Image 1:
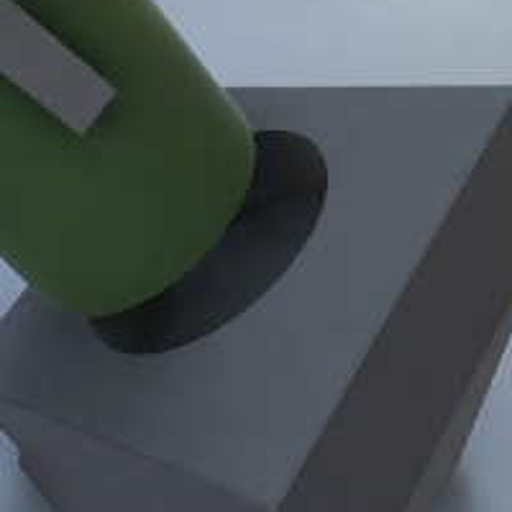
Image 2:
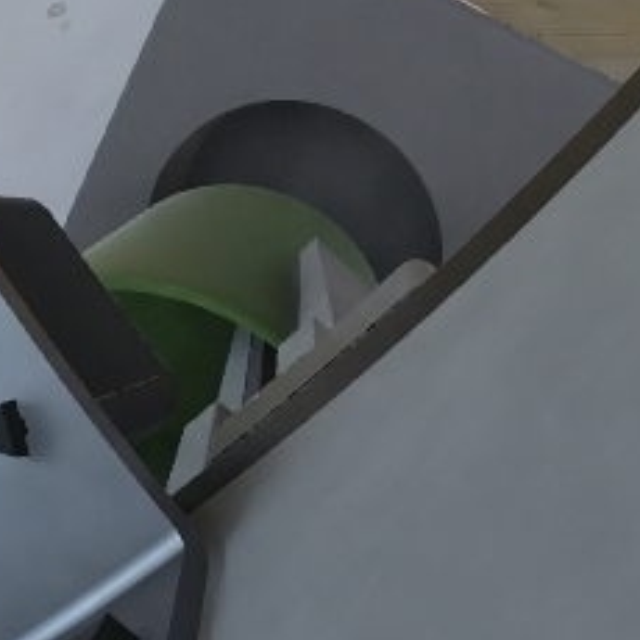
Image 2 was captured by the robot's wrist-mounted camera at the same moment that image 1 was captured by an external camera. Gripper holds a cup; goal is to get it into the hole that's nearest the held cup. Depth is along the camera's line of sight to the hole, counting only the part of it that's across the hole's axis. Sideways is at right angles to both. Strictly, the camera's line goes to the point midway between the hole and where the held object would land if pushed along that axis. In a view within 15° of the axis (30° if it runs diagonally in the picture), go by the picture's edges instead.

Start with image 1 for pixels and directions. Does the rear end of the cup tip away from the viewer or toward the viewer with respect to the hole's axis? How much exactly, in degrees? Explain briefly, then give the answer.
Leading end at (142, 202)
20 mm back along its center line: (103, 157)
If it were straight, that would be at (102, 153)
The difference has a component of 3.2 px toward the viewer
At about 1.53 px/mm, that's 3.2 / 1.53 = 2.1 mm
Its rear end leans asin(2.1 / 20) = 6° that way, so its leading end points away from the viewer
=> toward, 6 degrees
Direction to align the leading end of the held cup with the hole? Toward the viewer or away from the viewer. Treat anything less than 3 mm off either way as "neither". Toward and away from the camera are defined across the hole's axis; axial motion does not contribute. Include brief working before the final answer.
Image 1: leading end at (142, 202), hole at (204, 233)
Image 2: leading end at (236, 329), hole at (288, 251)
Let g be the gap along the axis, d the offset away from image 1's camera, and s the offset to the right in image 1
s ≈ -7.8 mm
In image 1 it looks 18.0 mm out along the axis: 0.85 g + 0.52 d + 0.01 s = 18.0
In image 2 it looks 24.0 mm out along the axis: 0.36 g + 0.91 d - 0.22 s = 24.0
Solving: g = 8.3 mm, d = 21.2 mm
=> toward
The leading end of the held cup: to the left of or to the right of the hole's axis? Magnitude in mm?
left, 7.8 mm
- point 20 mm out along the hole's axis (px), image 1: (163, 182)
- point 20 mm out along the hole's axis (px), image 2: (268, 275)
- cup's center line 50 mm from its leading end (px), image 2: (191, 407)
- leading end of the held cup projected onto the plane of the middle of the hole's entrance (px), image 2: (244, 318)
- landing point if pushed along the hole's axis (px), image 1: (158, 221)
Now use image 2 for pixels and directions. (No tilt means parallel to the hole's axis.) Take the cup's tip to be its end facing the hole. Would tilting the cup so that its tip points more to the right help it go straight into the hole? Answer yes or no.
yes
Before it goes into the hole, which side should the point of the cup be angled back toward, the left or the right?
It should be angled back toward the right.
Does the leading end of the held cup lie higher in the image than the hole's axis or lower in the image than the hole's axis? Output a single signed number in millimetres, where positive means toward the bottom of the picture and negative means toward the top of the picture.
19.6
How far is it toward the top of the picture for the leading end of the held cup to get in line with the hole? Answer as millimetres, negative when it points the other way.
19.6
